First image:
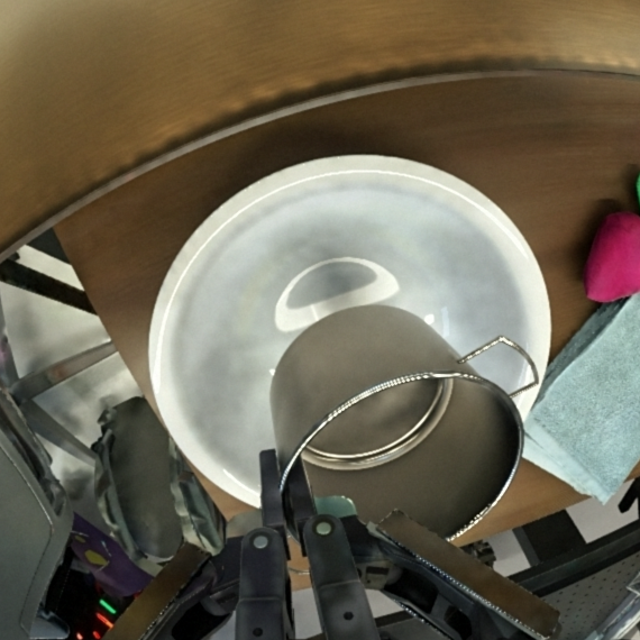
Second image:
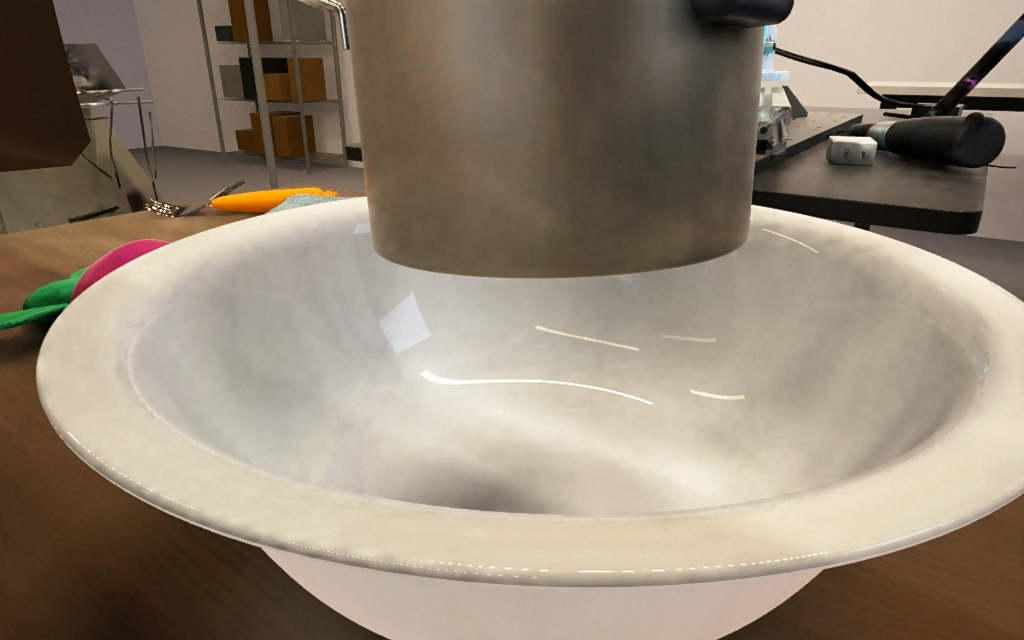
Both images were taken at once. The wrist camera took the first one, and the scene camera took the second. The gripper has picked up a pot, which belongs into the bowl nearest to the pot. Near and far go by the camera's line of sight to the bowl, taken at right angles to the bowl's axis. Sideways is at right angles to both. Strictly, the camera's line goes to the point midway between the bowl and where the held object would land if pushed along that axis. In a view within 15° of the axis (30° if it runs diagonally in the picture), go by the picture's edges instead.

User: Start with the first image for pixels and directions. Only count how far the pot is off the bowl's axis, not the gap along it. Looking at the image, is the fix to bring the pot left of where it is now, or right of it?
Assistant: The fix is to bring it right.
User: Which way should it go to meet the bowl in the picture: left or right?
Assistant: Right
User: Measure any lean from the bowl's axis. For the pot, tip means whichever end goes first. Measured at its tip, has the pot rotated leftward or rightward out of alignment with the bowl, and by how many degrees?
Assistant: Leftward, 5°
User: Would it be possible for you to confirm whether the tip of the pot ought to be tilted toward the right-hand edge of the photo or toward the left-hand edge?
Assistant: It ought to be tilted toward the right-hand edge.
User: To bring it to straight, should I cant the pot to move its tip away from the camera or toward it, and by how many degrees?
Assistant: Tip away from the camera, 3°
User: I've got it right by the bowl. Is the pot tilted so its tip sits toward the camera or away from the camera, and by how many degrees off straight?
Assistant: Tip toward the camera, 3°
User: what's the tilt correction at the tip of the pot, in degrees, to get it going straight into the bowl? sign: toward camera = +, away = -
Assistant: -3°
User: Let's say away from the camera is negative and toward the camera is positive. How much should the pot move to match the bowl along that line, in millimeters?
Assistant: +2.5 mm
